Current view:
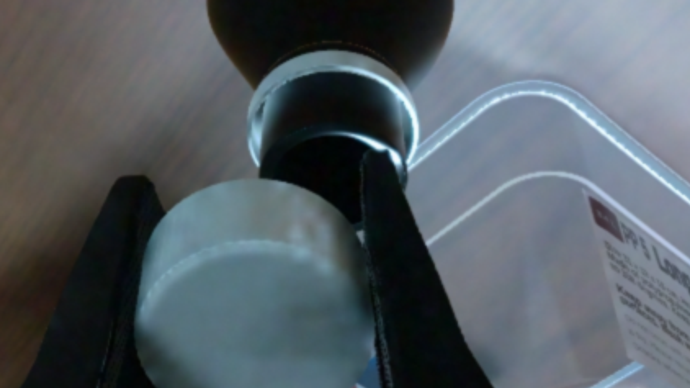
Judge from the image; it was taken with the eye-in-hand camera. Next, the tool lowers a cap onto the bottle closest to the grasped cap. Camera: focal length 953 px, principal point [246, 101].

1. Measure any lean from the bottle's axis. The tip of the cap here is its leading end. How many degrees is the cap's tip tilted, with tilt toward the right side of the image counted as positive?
-3°
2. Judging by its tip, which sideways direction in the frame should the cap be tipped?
Right
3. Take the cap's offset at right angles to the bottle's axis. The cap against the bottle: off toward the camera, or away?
toward the camera
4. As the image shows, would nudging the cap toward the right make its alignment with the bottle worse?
No
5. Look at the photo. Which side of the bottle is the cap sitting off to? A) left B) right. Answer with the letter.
A
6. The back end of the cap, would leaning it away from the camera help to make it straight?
Yes
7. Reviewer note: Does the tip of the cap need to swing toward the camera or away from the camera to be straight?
The tip needs to swing 10° toward the camera.
